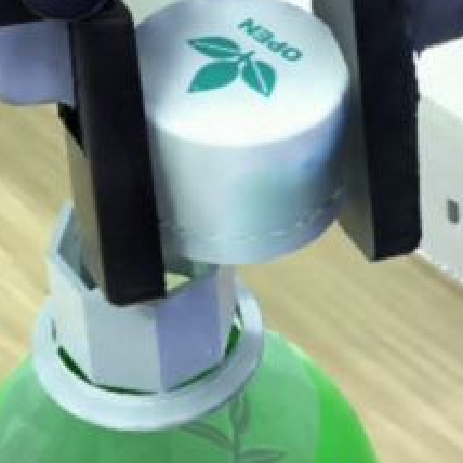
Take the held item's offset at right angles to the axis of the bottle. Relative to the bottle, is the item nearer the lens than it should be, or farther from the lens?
Farther

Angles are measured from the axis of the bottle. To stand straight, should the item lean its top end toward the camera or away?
toward

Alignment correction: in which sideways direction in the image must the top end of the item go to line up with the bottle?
Left

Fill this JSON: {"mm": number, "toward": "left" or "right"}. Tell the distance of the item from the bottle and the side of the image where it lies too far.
{"mm": 12.7, "toward": "right"}
